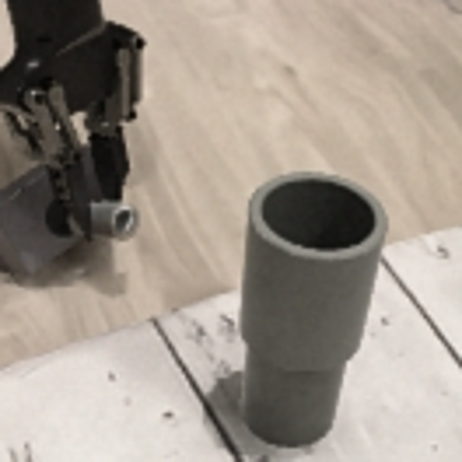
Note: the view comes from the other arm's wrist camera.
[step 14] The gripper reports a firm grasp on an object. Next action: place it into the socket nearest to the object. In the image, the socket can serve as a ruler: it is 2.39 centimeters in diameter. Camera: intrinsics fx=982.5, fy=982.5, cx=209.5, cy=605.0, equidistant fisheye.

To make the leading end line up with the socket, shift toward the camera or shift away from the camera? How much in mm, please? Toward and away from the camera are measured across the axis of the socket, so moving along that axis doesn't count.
Can't tell exactly from this view: probably between 6.0 mm toward and 5.0 mm away. I'd look again from closer, or from another side.

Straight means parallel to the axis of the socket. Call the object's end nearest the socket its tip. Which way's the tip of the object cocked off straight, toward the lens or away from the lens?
Toward

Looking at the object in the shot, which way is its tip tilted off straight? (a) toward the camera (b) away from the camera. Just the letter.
a

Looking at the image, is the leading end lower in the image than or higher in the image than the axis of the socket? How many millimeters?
Can't tell exactly from this view: somewhere between 4.0 mm higher and 6.0 mm lower. I'd look again from closer, or from another side.

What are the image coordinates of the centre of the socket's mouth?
(64, 216)

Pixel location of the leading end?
(81, 217)

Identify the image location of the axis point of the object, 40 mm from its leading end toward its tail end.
(123, 221)

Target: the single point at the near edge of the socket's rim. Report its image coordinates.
(48, 214)

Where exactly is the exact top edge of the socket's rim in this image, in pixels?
(67, 198)

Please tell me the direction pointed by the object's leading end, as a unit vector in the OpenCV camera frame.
[-0.72, -0.34, 0.61]

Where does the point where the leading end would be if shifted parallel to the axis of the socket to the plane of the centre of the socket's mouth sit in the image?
(69, 216)

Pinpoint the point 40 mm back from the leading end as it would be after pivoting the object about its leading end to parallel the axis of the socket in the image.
(112, 221)
